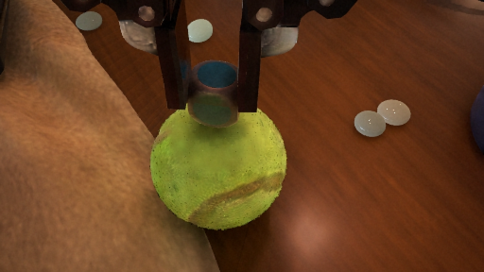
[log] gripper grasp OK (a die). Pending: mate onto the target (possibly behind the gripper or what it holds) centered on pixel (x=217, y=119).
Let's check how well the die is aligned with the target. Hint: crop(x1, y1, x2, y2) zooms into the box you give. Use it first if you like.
crop(150, 70, 260, 180)
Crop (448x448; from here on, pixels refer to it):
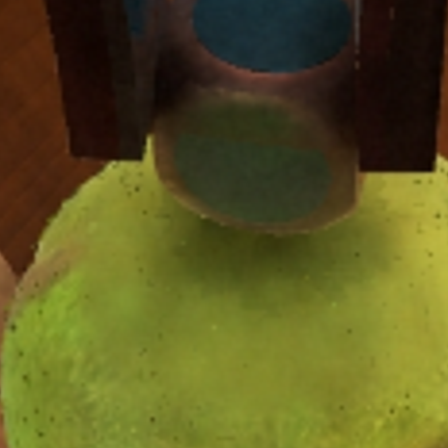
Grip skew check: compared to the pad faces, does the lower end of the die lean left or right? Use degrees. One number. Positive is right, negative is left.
-1
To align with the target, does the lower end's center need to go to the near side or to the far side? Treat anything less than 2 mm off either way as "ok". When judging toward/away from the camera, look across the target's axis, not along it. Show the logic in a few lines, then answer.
Lower end at (269, 168), target at (275, 201)
Gap along the axis ≈ 5.2 mm
Pushed straight on, it lands at (270, 201)
Its miss has a component of 0.1 px to the near side
Scale that way ≈ 7.21 px/mm
Offset = 0.1 / 7.21 = 0.0 mm
Answer: ok
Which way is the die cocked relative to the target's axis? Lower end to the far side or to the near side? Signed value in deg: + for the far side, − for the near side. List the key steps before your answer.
If it were straight, the die would be seen about 42° from end-on
It's seen about 42° from end-on
Its rear end leans 42 - 42 = 0°
Answer: 0
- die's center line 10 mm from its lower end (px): (266, 99)
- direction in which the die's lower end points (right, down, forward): [-0.01, 0.63, 0.78]
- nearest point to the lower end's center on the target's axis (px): (274, 168)
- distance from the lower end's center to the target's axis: 0.5 mm
